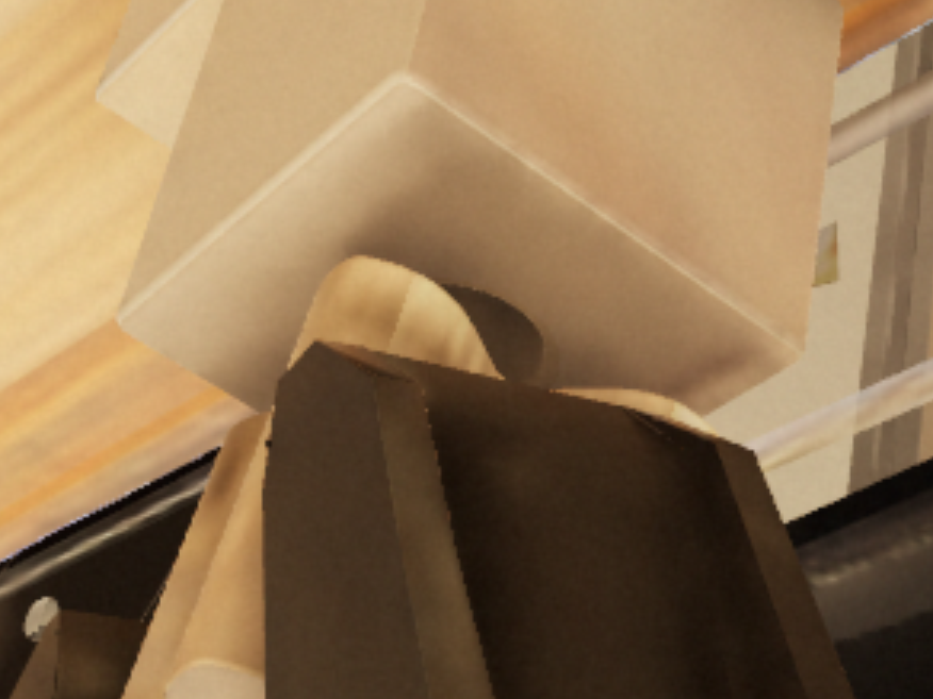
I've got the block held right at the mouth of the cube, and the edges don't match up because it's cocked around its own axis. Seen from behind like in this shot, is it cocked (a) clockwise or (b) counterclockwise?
b
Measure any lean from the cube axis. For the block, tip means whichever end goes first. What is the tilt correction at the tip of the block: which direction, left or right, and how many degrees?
Left, 4°
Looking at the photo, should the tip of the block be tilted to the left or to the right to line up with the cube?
To the left.
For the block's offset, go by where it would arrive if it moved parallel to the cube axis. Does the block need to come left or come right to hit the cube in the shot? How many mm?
Left, 2 mm
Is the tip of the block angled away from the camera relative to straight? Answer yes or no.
yes
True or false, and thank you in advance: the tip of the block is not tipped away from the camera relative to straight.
False
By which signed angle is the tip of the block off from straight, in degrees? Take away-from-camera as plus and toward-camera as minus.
+2°
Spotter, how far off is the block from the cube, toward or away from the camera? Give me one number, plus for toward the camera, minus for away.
-4 mm
